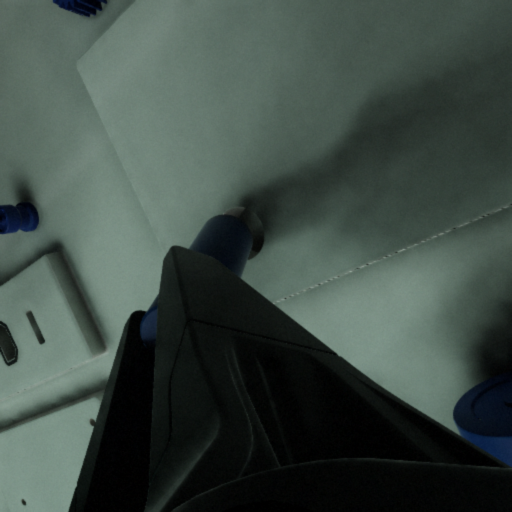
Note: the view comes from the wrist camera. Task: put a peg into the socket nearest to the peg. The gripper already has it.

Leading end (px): (226, 238)
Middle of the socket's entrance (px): (239, 234)
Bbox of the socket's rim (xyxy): [217, 207, 264, 260]
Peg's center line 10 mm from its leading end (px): (219, 253)
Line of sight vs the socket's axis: 30°
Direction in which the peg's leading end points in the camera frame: [0.14, -0.43, 0.89]
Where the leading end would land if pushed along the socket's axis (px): (239, 234)
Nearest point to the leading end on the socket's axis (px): (226, 238)

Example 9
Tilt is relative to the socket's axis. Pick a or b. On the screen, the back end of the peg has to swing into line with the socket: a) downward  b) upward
b

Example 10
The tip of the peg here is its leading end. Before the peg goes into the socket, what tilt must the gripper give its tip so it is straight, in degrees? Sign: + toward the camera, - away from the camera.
+13°
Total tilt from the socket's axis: 23°
